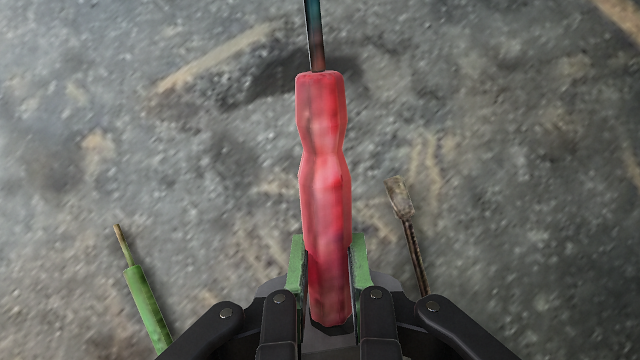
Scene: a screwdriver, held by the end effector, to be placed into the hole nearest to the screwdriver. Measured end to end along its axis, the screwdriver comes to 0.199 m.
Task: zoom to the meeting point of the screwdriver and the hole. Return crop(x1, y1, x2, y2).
crop(230, 130, 460, 360)
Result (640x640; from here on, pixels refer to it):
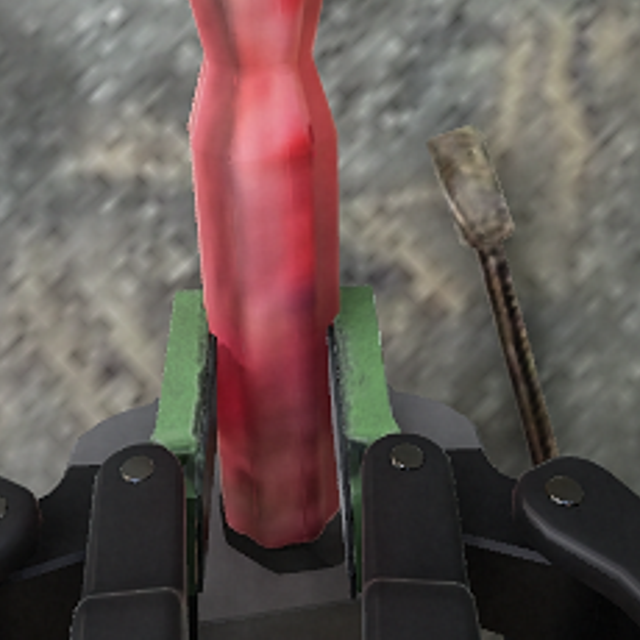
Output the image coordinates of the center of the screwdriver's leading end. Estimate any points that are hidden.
(281, 505)
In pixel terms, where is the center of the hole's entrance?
(292, 509)
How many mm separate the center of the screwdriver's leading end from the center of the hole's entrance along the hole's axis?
1.9 mm
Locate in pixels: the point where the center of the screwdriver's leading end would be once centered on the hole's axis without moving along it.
(293, 501)
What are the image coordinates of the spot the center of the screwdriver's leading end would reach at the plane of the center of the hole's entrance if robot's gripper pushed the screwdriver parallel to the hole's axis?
(281, 512)
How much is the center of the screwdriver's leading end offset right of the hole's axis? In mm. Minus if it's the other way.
-2.2
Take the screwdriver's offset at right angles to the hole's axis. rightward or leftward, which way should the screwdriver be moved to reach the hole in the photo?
rightward
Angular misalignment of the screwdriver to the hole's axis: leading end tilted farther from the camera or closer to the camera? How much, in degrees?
Closer, 0.8°
